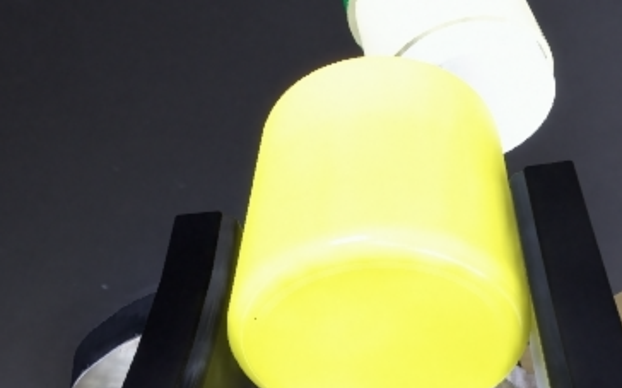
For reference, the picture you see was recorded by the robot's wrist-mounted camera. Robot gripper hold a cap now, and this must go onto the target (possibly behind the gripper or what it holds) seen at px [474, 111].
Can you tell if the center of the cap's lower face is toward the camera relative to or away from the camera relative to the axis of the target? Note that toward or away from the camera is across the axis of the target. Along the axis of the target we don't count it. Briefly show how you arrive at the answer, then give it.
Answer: Leading end at (382, 154), target at (474, 111)
Gap along the axis ≈ 8.0 mm
Pushed straight on, it lands at (372, 111)
Its miss has a component of 29.4 px toward the camera
Scale that way ≈ 4.83 px/mm
Offset = 29.4 / 4.83 = 6.1 mm
Final answer: Toward
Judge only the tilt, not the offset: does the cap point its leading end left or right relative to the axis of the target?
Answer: Right
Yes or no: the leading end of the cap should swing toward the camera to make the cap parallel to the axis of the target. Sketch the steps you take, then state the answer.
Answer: Leading end at (382, 154)
20 mm back along its center line: (382, 274)
If it were straight, that would be at (412, 287)
The difference has a component of 17.0 px toward the camera
At about 4.79 px/mm, that's 17.0 / 4.79 = 3.5 mm
Its rear end leans asin(3.5 / 20) = 10° that way, so its leading end points away from the camera
Final answer: Yes
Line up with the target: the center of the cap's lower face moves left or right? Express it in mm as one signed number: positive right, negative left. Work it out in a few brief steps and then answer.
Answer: Leading end at (382, 154), target at (474, 111)
Gap along the axis ≈ 8.0 mm
Pushed straight on, it lands at (372, 111)
Its miss has a component of 97.2 px left
Scale that way ≈ 7.11 px/mm
Offset = 97.2 / 7.11 = 13.7 mm
Final answer: +13.7
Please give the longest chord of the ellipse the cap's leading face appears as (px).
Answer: 238 px
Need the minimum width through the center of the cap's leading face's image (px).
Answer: 181 px
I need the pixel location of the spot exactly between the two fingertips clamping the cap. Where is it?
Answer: (388, 247)
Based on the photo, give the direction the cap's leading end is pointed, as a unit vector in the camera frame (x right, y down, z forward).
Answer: [-0.06, -0.61, 0.79]
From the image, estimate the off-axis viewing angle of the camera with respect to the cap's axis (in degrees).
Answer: 41°
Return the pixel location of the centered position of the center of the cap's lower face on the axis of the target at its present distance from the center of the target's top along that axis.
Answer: (489, 153)
